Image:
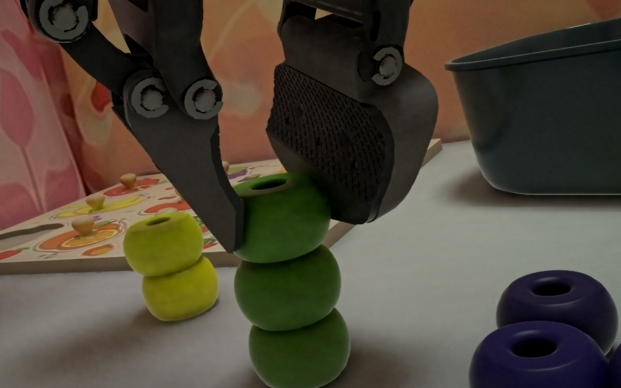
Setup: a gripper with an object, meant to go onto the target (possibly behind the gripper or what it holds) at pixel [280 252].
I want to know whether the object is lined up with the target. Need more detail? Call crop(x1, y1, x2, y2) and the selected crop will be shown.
crop(230, 140, 380, 290)
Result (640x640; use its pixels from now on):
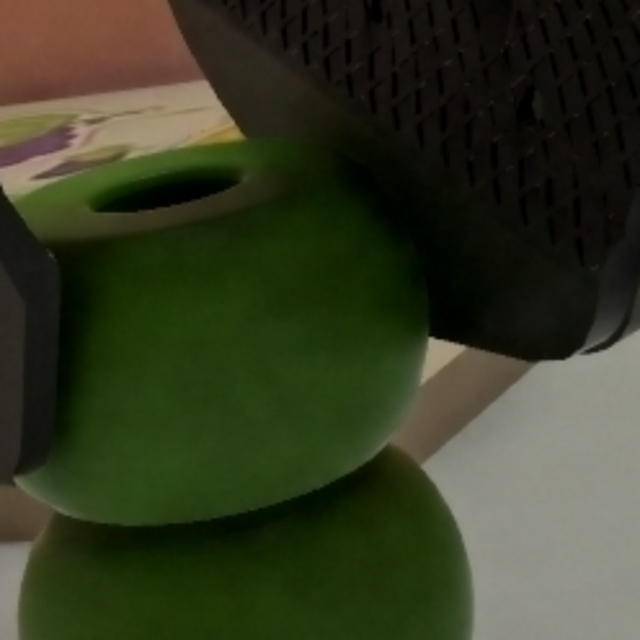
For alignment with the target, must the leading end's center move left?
Yes
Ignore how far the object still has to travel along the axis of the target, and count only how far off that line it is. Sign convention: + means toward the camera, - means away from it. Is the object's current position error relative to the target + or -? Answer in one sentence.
The error is +.
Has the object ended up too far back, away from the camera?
No
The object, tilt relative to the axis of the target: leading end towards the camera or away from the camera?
Away
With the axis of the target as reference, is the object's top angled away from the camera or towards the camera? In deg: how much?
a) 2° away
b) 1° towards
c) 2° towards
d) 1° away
c
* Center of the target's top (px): (215, 480)
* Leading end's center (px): (220, 459)
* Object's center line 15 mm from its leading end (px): (177, 243)
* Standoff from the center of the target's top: 1.9 mm
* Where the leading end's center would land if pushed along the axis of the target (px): (226, 486)
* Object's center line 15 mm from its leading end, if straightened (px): (170, 243)
